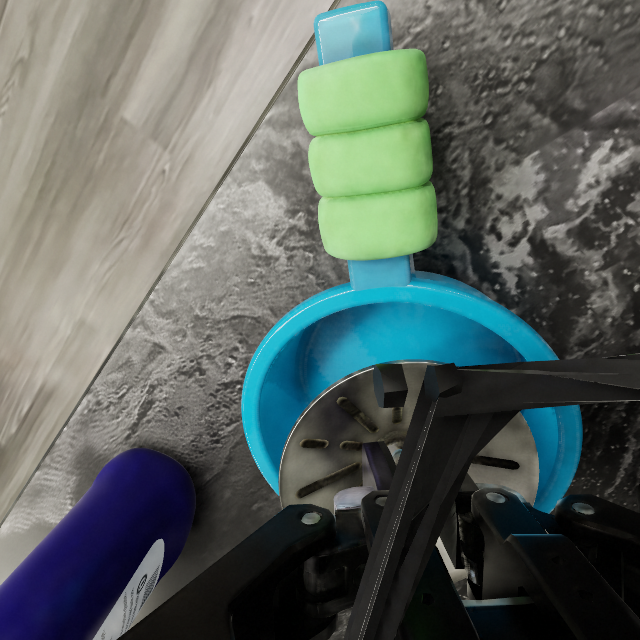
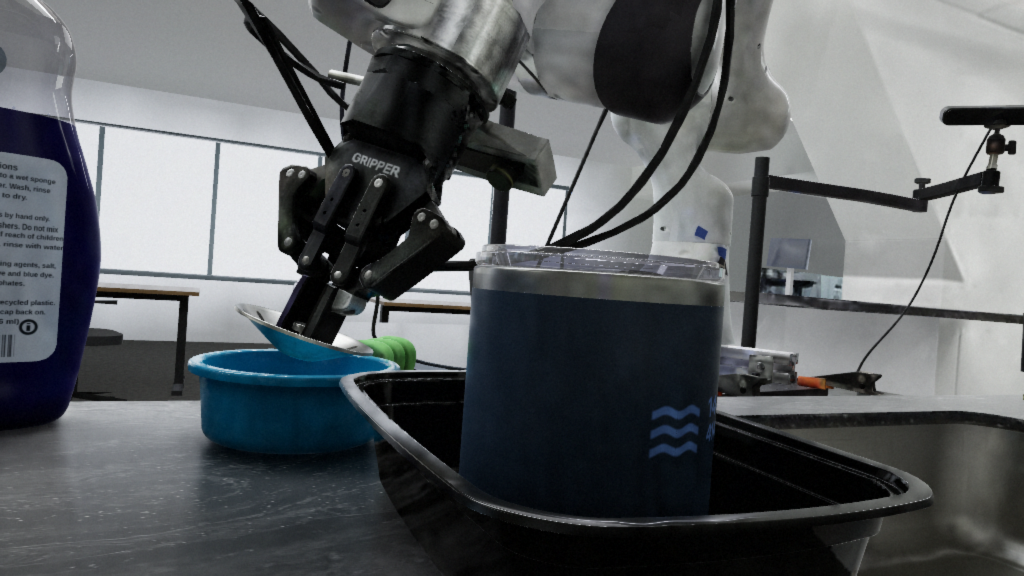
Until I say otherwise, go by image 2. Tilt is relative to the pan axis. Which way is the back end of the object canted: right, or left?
It's canted right.

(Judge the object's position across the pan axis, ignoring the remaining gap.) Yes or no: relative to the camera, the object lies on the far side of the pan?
No

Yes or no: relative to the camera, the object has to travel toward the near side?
No

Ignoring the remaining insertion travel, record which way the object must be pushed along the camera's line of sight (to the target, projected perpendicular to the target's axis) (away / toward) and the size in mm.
Away, 4 mm

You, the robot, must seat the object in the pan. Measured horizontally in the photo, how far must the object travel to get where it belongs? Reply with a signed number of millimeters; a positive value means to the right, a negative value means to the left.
+2 mm

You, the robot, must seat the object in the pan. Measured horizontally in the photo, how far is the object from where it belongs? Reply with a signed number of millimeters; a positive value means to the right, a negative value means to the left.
-2 mm
